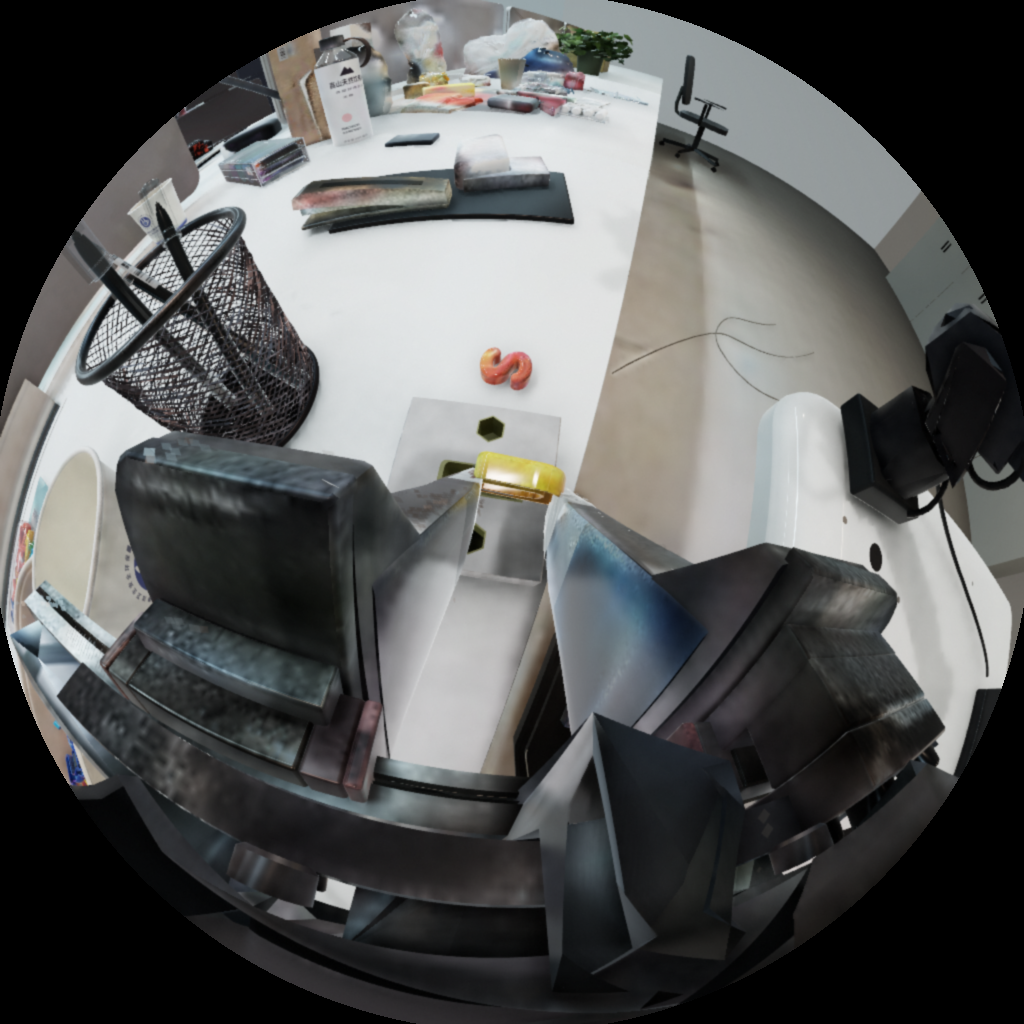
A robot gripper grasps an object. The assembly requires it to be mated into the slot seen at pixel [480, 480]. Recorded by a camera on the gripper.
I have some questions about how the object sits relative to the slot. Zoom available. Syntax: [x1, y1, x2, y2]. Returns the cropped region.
[360, 340, 640, 620]
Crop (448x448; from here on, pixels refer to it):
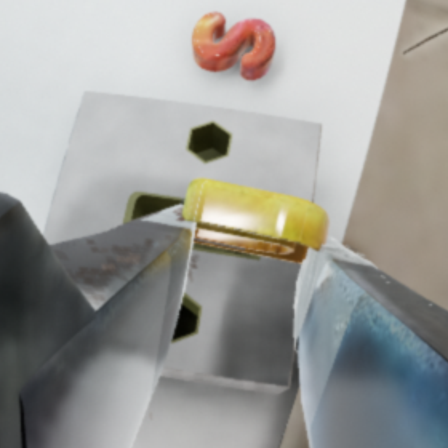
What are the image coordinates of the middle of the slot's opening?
[193, 224]
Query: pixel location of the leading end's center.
[247, 234]
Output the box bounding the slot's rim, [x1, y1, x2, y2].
[127, 193, 259, 256]
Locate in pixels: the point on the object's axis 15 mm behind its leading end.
[258, 217]
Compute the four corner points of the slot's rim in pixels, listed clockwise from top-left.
[136, 193], [259, 212], [252, 256], [127, 237]
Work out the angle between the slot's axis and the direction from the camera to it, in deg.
20
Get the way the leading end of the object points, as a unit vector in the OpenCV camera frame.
[-0.11, 0.11, 0.99]
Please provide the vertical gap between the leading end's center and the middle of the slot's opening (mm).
16.2
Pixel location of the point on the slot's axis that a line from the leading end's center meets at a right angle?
[190, 195]
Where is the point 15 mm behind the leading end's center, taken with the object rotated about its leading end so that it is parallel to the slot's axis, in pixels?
[252, 203]
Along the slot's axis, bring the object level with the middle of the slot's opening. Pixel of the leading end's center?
[243, 259]
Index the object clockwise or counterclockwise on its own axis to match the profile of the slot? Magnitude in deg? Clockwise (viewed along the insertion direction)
1° counterclockwise
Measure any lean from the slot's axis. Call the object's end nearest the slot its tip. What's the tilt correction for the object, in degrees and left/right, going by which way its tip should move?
3° right
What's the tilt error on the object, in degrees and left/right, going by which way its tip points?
3° left
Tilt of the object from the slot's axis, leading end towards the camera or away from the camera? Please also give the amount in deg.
9° away
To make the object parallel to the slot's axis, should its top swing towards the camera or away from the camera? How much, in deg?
9° away
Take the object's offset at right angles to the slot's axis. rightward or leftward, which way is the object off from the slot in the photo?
rightward
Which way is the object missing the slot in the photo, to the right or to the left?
It's missing it to the right.
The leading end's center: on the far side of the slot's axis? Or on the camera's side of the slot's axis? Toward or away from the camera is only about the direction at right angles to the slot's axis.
Camera's side
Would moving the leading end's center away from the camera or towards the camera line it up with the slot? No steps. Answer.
Away
